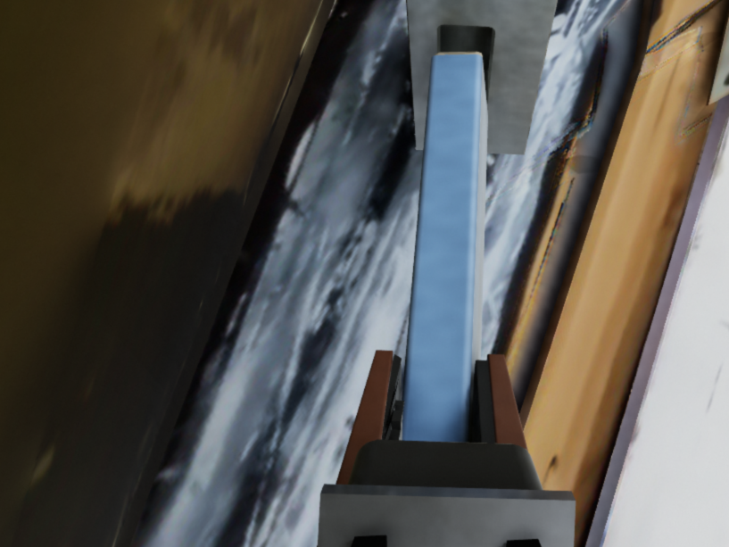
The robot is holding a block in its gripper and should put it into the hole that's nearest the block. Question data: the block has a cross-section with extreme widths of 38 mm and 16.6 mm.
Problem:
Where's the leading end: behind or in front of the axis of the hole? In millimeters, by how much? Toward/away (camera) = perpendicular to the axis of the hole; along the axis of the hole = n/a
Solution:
2 mm behind
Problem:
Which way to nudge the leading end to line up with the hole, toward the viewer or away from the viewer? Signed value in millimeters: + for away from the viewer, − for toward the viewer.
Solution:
-2
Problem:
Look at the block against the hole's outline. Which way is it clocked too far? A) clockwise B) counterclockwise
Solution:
B
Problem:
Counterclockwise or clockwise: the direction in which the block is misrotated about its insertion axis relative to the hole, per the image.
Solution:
counterclockwise
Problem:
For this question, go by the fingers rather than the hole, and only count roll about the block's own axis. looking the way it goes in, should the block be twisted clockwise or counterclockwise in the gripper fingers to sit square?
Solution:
clockwise
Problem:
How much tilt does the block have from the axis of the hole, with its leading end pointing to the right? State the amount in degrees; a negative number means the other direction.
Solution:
0
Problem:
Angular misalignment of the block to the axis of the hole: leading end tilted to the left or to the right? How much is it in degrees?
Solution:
0°
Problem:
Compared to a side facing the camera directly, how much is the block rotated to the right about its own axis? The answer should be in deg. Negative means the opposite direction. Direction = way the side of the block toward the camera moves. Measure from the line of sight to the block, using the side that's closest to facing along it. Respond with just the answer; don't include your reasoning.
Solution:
-7
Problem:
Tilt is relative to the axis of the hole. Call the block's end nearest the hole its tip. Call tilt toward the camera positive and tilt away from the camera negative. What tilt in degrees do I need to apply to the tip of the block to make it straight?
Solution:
-5°
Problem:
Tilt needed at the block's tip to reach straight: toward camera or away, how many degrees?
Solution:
Away, 5°
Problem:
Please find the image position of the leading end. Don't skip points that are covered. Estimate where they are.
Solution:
[462, 78]
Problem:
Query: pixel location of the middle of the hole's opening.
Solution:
[464, 69]
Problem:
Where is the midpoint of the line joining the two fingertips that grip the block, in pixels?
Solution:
[437, 395]
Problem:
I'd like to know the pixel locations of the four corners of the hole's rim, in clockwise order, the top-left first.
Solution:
[436, 24], [495, 27], [487, 107], [437, 104]
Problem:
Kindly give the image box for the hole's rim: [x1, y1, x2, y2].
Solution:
[436, 24, 495, 107]
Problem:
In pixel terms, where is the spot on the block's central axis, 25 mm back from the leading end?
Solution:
[458, 140]
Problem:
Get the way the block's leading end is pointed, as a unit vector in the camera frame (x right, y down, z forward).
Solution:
[0.05, -0.89, 0.45]
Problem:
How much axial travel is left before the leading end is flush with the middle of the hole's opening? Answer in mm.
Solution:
2 mm
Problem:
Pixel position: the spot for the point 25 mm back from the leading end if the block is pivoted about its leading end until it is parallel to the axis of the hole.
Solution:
[458, 136]
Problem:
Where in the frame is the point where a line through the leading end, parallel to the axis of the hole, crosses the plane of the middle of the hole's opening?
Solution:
[462, 73]
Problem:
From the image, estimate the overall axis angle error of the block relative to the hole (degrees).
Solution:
5
